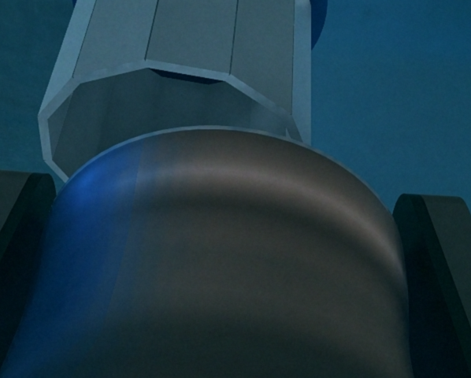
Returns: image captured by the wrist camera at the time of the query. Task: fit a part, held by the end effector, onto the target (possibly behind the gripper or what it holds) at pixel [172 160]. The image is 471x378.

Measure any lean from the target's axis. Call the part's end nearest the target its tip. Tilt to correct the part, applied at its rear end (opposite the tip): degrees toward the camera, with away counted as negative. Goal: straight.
-15°
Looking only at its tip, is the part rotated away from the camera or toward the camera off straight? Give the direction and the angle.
Away from the camera, 15°
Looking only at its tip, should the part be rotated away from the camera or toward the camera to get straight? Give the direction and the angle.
Toward the camera, 15°
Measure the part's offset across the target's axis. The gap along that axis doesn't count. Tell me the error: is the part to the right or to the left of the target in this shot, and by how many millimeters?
To the right, 8.6 millimeters
